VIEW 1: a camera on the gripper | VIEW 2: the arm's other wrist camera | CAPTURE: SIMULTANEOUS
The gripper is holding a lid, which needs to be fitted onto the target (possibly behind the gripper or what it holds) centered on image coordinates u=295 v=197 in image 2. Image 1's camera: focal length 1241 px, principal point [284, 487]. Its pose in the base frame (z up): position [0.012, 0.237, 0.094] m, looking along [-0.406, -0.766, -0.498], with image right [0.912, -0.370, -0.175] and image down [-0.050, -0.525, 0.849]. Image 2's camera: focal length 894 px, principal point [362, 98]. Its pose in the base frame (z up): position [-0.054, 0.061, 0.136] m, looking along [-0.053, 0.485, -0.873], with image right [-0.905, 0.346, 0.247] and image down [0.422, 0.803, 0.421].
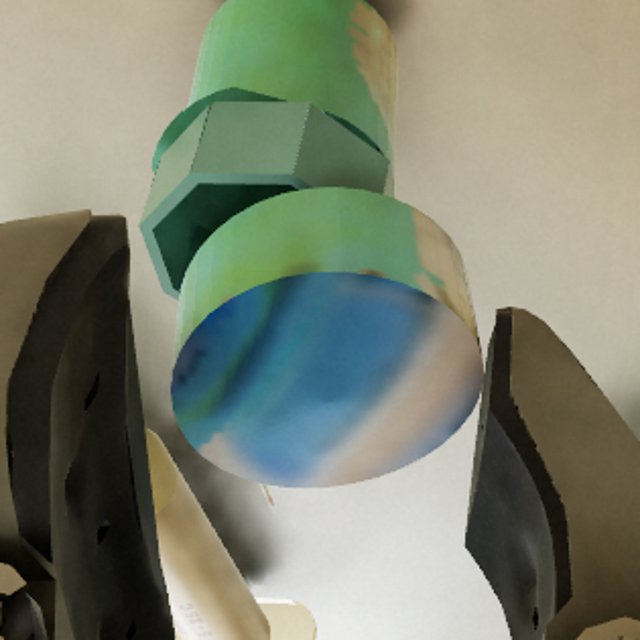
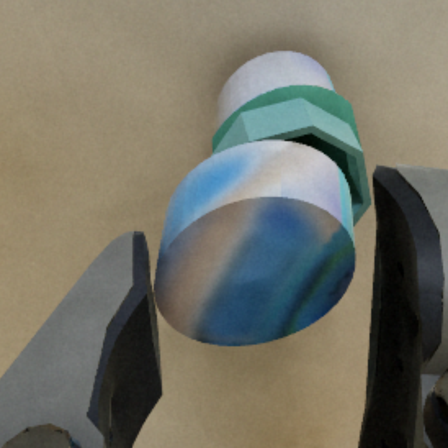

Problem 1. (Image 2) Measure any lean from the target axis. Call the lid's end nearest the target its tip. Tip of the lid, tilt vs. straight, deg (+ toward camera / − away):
7.9°

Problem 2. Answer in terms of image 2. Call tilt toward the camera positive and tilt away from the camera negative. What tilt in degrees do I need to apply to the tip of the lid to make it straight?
-7.9°

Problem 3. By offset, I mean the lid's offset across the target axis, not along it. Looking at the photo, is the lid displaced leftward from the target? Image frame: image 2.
Yes

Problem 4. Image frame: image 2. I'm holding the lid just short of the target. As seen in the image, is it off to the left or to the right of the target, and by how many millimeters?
To the left, 6.9 mm

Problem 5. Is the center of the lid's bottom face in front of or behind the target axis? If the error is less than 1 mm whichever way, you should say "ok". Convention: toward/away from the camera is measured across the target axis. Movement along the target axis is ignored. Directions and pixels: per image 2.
in front

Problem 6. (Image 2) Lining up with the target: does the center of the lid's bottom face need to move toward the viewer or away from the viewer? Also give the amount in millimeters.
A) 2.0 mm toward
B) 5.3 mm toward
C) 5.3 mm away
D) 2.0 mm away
D

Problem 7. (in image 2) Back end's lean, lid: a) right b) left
b

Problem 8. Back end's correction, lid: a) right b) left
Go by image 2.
a
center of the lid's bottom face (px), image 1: [321, 307]
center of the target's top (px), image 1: [263, 264]
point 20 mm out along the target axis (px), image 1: [227, 413]
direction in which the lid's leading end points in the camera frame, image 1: [0.04, -0.76, 0.64]
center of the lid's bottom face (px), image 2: [257, 215]
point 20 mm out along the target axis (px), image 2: [319, 265]
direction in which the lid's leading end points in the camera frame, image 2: [-0.11, -0.58, 0.81]
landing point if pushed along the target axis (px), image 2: [253, 201]
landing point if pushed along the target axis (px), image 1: [328, 275]
